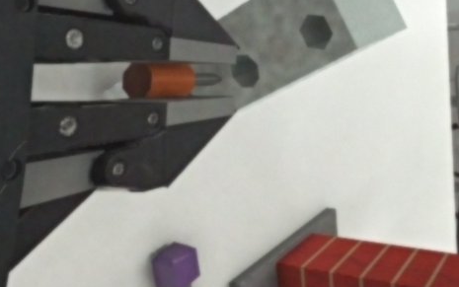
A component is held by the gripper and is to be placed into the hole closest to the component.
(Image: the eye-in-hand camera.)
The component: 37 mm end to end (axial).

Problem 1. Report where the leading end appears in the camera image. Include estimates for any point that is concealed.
(220, 79)
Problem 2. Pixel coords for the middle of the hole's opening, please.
(244, 71)
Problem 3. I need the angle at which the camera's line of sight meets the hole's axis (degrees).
45
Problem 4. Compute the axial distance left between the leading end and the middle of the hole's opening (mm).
3.8
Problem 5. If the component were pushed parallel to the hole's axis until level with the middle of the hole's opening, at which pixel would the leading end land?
(227, 76)
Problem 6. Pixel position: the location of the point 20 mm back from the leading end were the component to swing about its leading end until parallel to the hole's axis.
(177, 94)
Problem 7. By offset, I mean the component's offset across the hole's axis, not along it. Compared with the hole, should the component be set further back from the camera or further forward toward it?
Further forward
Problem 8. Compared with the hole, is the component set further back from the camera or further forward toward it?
Further back
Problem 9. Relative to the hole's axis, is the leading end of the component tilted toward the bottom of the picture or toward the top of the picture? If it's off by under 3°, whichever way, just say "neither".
Down
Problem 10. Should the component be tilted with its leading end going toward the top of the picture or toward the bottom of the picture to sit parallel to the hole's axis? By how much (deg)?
13° up
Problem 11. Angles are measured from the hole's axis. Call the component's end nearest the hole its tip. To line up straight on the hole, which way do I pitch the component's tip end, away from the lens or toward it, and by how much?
Toward the lens, 8°
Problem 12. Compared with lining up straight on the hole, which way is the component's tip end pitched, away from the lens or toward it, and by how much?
Away from the lens, 8°
